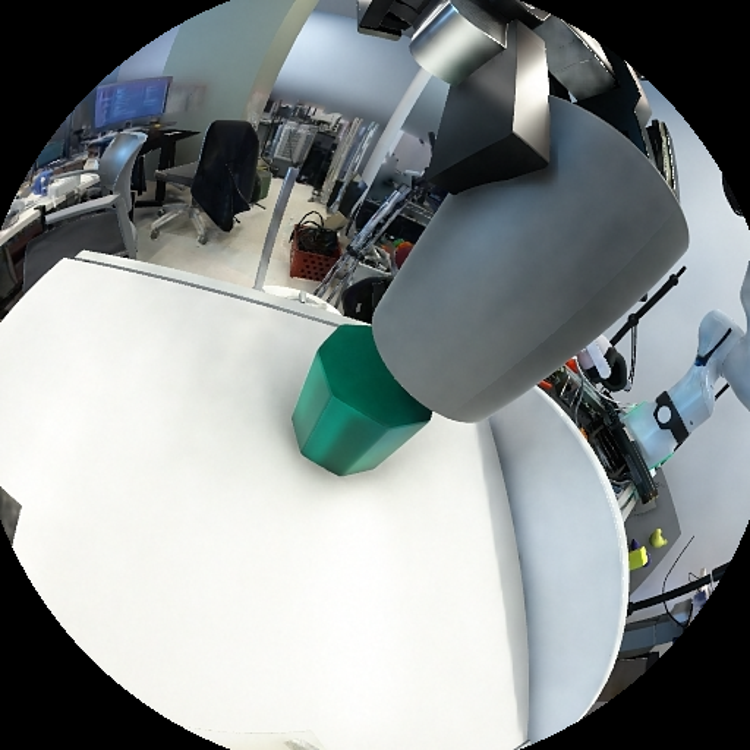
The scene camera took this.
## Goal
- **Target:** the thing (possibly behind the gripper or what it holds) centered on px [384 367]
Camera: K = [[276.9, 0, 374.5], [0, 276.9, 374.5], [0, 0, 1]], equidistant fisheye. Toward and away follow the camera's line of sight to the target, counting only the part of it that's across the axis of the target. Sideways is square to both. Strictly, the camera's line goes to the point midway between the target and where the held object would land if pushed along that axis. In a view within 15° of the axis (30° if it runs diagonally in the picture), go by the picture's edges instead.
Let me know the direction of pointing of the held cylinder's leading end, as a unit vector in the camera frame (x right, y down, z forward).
[-0.43, 0.54, 0.72]

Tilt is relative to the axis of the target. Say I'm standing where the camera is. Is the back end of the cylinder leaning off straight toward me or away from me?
Toward

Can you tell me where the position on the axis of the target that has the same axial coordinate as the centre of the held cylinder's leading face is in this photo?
x=409, y=332

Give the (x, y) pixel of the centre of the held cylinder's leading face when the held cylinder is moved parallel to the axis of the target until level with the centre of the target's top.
x=414, y=385

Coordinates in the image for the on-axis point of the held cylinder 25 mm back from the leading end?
x=503, y=287

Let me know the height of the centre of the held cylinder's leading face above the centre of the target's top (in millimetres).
15.2

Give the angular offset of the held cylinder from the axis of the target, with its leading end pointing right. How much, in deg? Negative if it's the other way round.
-3

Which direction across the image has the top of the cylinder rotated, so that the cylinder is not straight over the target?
Right

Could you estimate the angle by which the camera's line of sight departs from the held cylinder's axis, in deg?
57

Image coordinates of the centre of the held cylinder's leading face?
x=442, y=352
